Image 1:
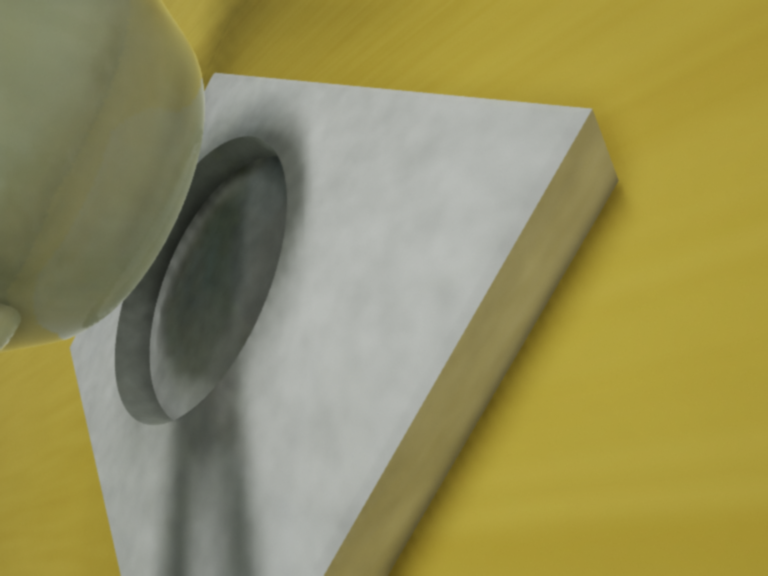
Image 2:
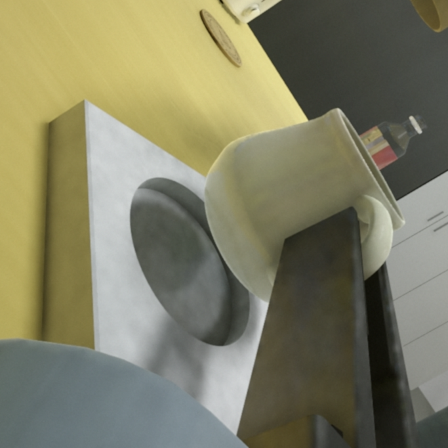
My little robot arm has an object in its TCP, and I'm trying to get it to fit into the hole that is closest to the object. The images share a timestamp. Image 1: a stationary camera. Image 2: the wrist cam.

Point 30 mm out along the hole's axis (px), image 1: (61, 225)
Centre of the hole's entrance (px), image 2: (197, 255)
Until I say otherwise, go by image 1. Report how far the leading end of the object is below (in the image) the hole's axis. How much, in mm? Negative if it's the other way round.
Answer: -12.8
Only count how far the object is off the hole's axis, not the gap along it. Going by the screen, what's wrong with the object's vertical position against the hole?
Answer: It's high
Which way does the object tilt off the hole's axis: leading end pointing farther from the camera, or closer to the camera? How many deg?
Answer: 2 degrees farther
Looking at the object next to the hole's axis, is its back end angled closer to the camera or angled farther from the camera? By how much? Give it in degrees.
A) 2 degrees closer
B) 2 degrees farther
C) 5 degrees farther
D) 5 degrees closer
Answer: A
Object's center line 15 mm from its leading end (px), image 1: (61, 164)
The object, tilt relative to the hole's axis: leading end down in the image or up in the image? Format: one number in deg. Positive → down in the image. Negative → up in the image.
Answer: -1
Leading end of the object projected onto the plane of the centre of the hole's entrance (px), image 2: (212, 256)
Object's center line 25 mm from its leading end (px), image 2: (288, 212)
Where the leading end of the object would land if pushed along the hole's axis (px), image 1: (206, 227)
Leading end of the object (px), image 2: (245, 236)
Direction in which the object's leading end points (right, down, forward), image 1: [0.59, 0.28, 0.76]
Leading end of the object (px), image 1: (133, 195)
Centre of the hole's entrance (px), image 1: (187, 269)
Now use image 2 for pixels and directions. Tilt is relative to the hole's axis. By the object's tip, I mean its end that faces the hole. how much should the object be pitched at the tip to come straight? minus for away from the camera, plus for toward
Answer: +2°
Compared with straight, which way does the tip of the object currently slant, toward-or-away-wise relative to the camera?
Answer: Away from the camera
